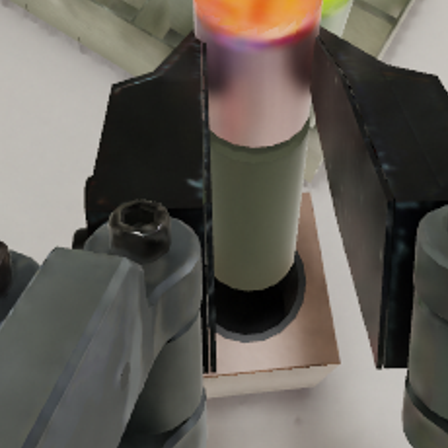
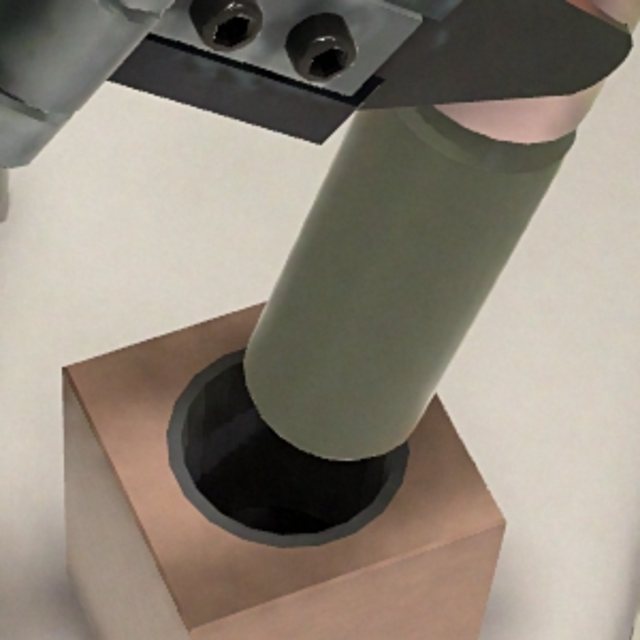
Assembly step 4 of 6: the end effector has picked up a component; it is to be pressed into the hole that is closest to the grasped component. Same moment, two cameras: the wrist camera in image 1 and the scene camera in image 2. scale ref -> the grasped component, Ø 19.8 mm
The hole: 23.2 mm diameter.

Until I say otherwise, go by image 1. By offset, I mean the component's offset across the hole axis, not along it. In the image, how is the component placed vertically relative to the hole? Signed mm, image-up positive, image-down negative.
+3.9 mm

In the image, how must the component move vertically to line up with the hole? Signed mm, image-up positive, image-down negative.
-3.9 mm

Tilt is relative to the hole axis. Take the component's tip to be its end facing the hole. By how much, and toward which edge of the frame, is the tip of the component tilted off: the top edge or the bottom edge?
15° toward the bottom edge

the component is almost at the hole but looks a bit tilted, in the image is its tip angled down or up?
its tip is angled down.
